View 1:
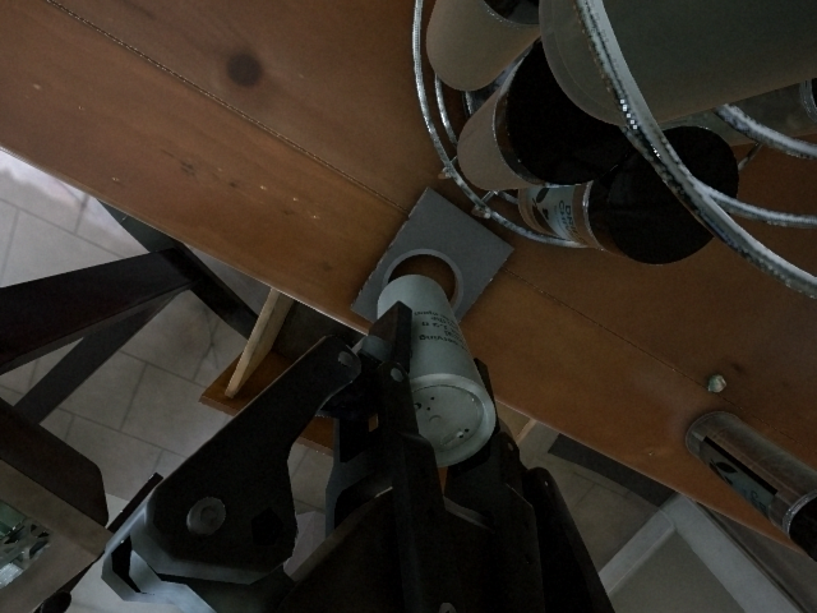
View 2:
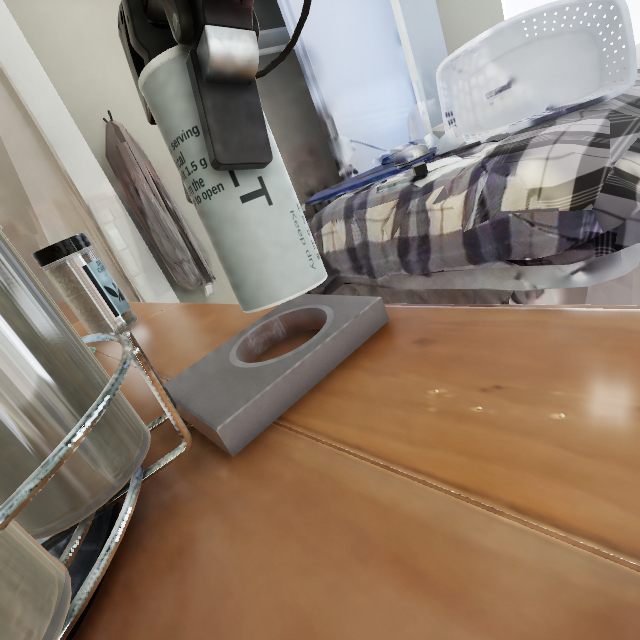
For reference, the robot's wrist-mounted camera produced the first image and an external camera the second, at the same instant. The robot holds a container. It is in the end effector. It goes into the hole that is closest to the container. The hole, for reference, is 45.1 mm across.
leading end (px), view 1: [412, 306]
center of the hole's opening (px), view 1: [423, 289]
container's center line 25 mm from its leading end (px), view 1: [416, 327]
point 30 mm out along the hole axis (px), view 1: [427, 303]
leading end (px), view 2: [285, 294]
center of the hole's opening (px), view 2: [281, 333]
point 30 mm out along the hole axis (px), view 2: [252, 274]
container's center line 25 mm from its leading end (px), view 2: [263, 241]
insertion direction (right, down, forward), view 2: [0.37, 0.85, 0.38]
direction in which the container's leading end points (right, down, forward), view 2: [0.37, 0.90, 0.23]
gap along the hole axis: 15.1 mm
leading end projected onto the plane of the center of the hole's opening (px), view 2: [298, 323]
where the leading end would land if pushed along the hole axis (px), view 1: [411, 299]
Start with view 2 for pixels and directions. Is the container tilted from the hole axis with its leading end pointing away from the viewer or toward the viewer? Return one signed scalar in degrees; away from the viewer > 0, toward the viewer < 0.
-9
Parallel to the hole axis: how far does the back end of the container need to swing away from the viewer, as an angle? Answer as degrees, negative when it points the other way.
-9
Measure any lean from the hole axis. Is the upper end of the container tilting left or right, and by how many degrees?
Right, 2 degrees
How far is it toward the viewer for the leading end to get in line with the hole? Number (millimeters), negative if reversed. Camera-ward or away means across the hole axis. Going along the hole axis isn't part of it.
1.7
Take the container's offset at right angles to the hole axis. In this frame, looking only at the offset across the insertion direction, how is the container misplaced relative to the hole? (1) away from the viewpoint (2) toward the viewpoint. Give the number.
1
